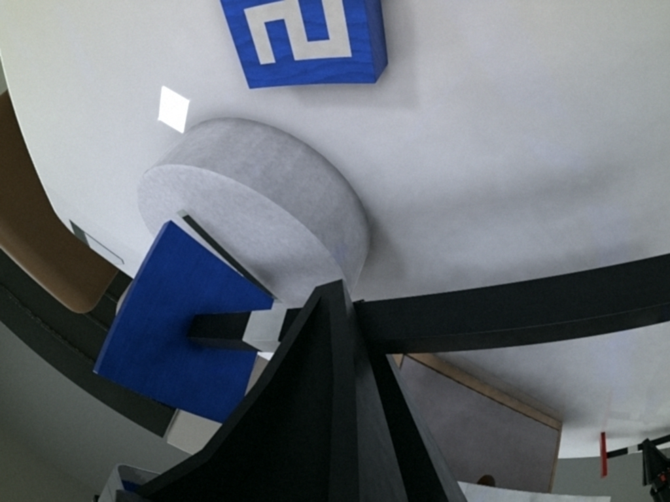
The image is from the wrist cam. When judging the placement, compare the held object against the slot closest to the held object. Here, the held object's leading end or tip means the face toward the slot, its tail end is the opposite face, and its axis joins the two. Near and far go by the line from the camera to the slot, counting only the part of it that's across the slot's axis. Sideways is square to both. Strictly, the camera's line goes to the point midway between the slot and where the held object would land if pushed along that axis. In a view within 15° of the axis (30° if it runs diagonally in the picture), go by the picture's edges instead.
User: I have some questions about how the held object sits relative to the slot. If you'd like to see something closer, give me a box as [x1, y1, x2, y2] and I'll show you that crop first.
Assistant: [40, 80, 440, 480]
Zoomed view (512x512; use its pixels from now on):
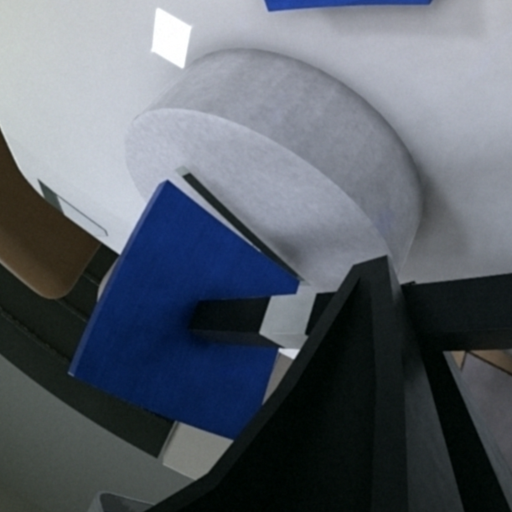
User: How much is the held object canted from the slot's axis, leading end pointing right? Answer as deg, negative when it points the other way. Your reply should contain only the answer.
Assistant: -7
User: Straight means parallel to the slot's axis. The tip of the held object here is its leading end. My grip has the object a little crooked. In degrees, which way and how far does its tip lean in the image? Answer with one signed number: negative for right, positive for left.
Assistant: 7°
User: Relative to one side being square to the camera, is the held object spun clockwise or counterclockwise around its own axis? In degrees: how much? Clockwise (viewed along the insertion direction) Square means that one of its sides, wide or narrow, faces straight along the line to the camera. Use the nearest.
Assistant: Clockwise, 29°
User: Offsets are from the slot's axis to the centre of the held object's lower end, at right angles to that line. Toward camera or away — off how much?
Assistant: 13.3 mm toward the camera.
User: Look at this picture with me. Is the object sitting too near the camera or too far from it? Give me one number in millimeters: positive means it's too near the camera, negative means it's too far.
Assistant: +13.3 mm
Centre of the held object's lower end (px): (234, 237)
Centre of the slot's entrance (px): (246, 232)
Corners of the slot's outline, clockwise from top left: (181, 176), (190, 172), (306, 281), (294, 281)
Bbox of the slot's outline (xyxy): [181, 172, 306, 281]
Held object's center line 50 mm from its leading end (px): (188, 351)
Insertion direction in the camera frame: [0.34, -0.77, 0.55]
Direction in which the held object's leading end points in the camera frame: [0.20, -0.81, 0.55]
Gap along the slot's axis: 10.2 mm
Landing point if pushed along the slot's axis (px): (246, 217)
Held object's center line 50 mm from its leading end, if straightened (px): (172, 343)
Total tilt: 8°
